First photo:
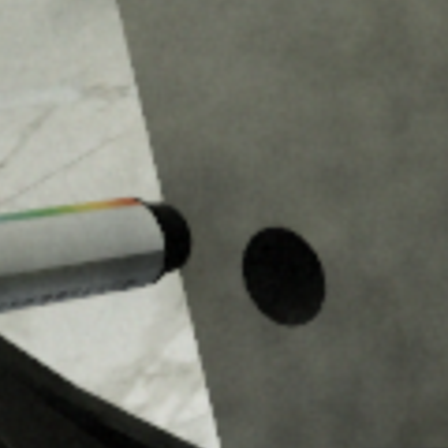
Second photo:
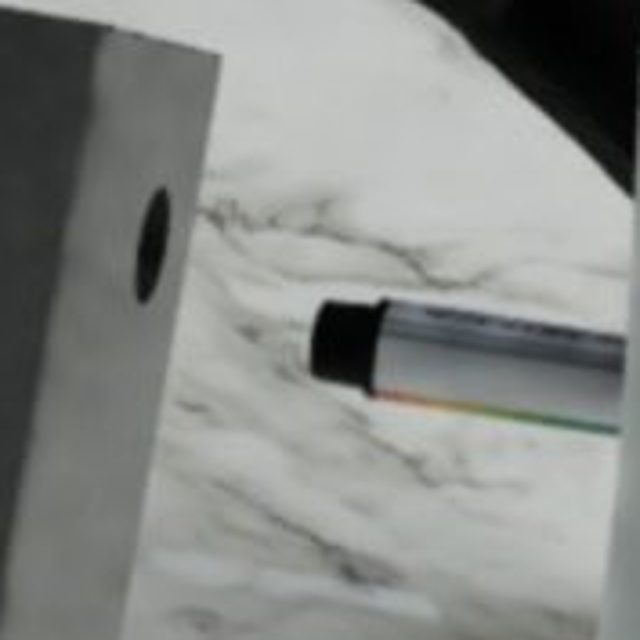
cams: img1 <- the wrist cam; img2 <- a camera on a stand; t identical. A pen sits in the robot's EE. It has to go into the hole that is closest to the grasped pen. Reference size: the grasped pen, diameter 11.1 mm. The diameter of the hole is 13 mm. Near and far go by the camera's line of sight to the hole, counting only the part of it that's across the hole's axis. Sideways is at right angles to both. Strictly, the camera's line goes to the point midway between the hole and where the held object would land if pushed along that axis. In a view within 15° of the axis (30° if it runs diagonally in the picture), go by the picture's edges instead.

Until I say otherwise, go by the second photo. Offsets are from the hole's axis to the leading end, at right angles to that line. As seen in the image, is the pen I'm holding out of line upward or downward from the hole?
downward

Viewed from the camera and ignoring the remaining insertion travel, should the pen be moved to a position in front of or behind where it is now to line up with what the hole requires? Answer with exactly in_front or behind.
in_front

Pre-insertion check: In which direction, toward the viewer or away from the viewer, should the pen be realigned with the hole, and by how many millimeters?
Toward the viewer, 3 mm

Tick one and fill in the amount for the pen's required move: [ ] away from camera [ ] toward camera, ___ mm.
Toward camera, 3 mm
